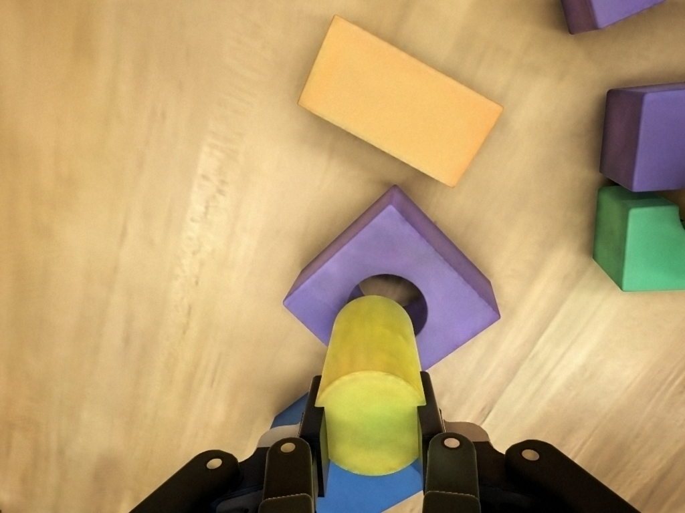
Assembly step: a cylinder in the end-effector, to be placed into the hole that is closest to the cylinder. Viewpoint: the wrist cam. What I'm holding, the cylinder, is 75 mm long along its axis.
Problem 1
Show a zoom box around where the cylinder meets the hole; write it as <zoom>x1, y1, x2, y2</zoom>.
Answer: <zoom>200, 180, 500, 480</zoom>
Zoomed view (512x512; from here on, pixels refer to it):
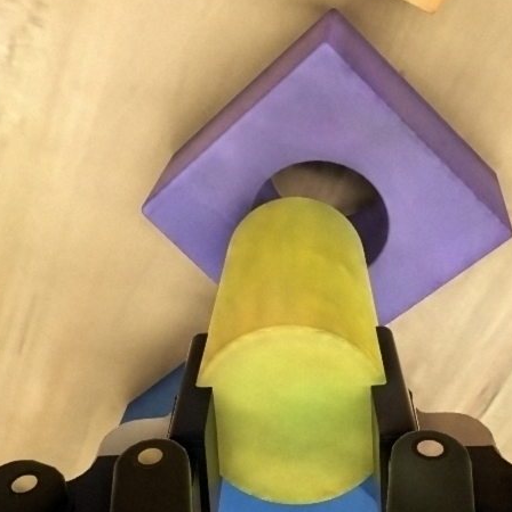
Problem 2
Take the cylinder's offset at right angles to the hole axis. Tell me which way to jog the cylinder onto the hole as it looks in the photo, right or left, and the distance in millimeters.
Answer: Right, 4.5 millimeters
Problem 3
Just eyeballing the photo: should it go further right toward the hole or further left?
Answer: It should go further right.
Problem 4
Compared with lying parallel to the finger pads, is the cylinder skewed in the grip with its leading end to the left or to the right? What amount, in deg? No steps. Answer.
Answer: 0°
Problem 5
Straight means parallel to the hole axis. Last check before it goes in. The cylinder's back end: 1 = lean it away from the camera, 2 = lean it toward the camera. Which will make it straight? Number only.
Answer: 1
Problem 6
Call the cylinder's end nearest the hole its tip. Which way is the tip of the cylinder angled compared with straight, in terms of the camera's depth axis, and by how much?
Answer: Away from the camera, 9°
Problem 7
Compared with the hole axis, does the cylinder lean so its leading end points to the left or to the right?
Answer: Left
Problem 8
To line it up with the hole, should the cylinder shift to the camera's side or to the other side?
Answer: the camera's side
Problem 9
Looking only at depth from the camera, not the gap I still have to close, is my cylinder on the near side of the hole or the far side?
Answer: It's on the far side.
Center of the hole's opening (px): [318, 223]
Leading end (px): [295, 260]
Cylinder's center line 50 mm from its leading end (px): [293, 352]
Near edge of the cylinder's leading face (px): [306, 196]
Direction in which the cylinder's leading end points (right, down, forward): [0.07, -0.24, 0.97]
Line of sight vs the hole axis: 29°
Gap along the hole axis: 7.1 mm
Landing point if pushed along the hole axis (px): [298, 247]
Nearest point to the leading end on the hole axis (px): [316, 235]
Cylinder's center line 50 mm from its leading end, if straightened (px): [270, 379]
